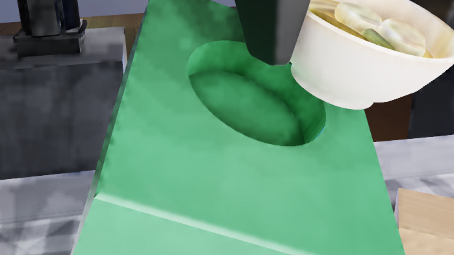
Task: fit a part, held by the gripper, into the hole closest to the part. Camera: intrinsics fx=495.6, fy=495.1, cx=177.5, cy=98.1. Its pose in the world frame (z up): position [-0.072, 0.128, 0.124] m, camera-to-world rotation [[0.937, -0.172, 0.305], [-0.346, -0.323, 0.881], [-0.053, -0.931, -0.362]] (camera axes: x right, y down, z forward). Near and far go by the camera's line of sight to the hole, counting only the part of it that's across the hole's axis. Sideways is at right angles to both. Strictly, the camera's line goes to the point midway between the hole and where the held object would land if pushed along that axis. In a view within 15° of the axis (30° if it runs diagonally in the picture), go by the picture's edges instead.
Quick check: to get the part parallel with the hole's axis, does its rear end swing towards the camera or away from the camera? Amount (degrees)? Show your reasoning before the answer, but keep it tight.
If it were straight, the part would be seen about 61° from end-on
It's seen about 65° from end-on
Its rear end leans 65 - 61 = 4° away from the camera, so its leading end points towards the camera
Answer: 4 degrees towards
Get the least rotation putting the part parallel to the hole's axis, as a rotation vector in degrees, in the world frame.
[8, 2, -1]
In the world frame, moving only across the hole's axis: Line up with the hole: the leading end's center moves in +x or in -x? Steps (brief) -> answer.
Move right ≈ -14.9 mm, along [0.63, -0.61, -0.48]
Move away from the camera ≈ 2.4 mm, along [0.75, 0.65, 0.14]
x: -14.9 × 0.63 + 2.4 × 0.75 = -7.6 mm
Answer: -x
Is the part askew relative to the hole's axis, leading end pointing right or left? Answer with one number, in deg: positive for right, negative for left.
7
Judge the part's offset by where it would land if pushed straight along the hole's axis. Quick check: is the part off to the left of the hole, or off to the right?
It's off to the right.
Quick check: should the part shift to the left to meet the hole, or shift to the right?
It should shift to the left.
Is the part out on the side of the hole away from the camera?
No
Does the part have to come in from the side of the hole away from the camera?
No
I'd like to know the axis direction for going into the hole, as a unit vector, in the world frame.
[-0.23, 0.44, -0.87]
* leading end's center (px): (332, 82)
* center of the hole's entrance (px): (258, 88)
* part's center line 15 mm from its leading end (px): (359, 29)
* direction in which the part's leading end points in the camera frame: [-0.26, 0.80, 0.55]
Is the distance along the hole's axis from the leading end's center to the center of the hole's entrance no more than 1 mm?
no
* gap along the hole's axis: 14.6 mm
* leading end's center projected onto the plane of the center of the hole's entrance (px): (303, 122)
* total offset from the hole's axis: 15.1 mm
